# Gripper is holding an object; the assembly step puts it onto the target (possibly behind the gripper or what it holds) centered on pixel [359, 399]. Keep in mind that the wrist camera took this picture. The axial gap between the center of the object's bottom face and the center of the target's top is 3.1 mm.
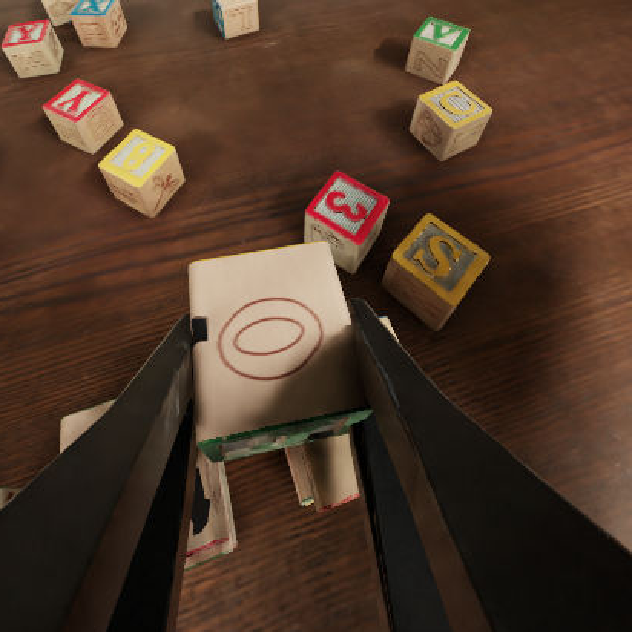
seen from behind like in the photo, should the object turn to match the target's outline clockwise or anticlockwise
anticlockwise

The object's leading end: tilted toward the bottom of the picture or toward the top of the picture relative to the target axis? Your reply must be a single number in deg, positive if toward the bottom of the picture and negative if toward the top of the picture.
0
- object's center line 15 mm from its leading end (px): (271, 349)
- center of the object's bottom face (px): (270, 367)

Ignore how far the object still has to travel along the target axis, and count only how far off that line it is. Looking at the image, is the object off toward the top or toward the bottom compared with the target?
It's off toward the top of the image.

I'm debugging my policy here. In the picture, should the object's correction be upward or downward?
Downward

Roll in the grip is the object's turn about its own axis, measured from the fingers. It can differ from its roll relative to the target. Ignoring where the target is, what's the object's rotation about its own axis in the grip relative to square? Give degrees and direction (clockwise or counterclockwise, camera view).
8° counterclockwise

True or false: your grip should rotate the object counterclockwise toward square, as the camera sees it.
False
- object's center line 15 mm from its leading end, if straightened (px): (267, 348)
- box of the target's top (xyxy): [278, 313, 455, 511]
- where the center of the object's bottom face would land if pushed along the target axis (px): (270, 371)

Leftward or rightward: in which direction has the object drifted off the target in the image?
Leftward

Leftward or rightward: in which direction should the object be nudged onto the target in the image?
Rightward
